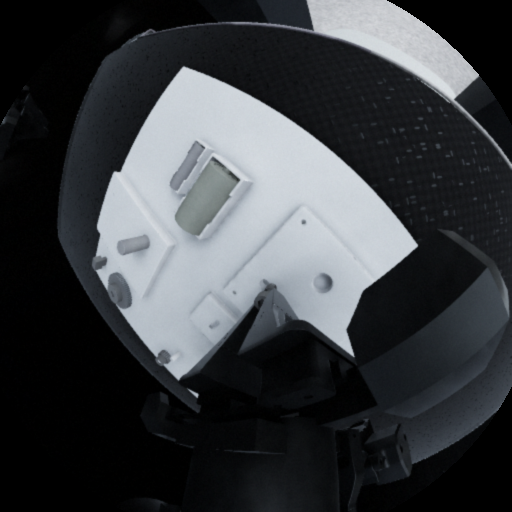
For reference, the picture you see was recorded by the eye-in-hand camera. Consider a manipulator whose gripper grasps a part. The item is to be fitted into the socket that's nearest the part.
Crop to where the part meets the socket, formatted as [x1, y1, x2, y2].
[220, 250, 320, 350]
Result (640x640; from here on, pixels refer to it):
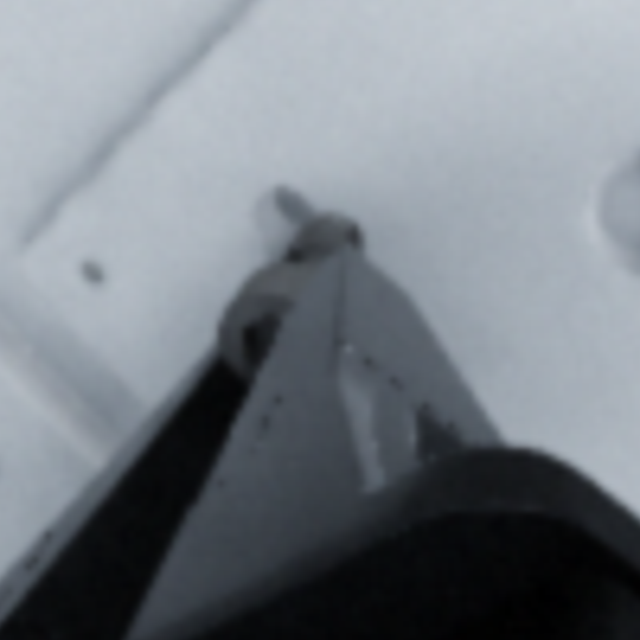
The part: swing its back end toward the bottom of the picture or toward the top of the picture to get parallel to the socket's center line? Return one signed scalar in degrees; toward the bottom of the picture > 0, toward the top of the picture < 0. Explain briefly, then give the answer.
Leading end at (332, 239)
10 mm back along its center line: (314, 273)
If it were straight, that would be at (308, 270)
The difference has a component of 2.3 px toward the bottom of the picture
At about 7.66 px/mm, that's 2.3 / 7.66 = 0.3 mm
Its back end leans asin(0.3 / 10) = 2° that way, so its leading end points toward the top of the picture
Answer: -2
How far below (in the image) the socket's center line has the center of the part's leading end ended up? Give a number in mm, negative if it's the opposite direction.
-2.3
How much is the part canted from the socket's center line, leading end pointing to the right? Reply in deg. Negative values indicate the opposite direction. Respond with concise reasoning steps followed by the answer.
Leading end at (332, 239)
10 mm back along its center line: (314, 273)
If it were straight, that would be at (308, 270)
The difference has a component of 5.3 px to the right
At about 8.16 px/mm, that's 5.3 / 8.16 = 0.6 mm
Its back end leans asin(0.6 / 10) = 3° that way, so its leading end points to the left
Answer: -3
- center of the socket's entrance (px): (283, 219)
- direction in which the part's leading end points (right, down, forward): [0.29, -0.26, 0.92]
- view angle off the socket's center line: 28°
